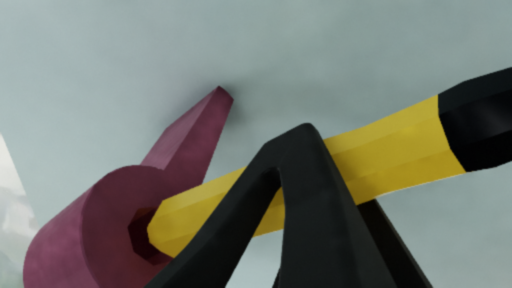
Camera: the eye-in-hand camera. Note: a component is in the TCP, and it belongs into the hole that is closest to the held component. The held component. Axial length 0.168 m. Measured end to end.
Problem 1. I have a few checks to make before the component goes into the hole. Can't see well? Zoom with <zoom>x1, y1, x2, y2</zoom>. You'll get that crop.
<zoom>90, 158, 220, 288</zoom>
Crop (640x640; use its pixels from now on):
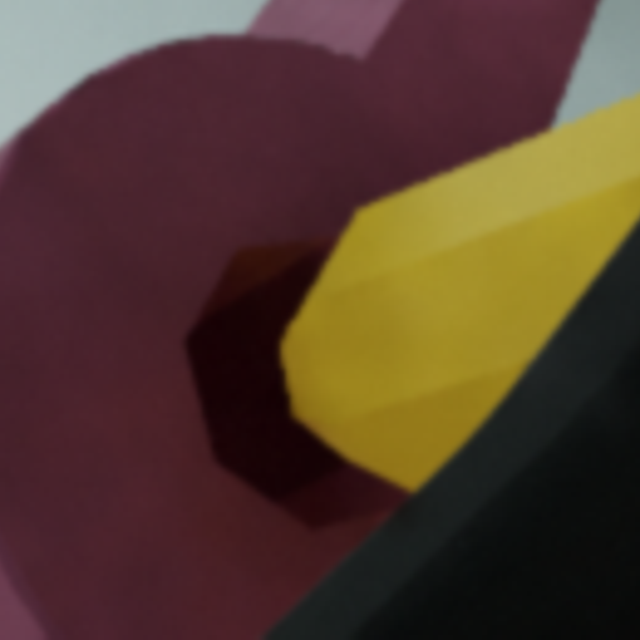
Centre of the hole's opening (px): (324, 377)
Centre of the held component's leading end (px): (355, 367)
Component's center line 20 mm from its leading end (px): (551, 301)
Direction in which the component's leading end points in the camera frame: [-0.73, 0.33, 0.61]
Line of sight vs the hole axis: 37.0°
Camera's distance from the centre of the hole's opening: 14.9 cm
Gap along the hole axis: 0.10 cm
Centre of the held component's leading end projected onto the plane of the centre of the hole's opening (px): (347, 372)
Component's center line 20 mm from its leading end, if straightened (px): (537, 265)

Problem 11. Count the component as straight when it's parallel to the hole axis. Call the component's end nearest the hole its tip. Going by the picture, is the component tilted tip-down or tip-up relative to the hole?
tip-up

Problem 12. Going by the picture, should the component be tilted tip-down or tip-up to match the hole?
tip-down

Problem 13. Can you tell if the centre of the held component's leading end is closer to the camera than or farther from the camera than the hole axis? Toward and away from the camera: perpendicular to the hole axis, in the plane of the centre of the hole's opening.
Farther
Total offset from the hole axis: 0.19 cm
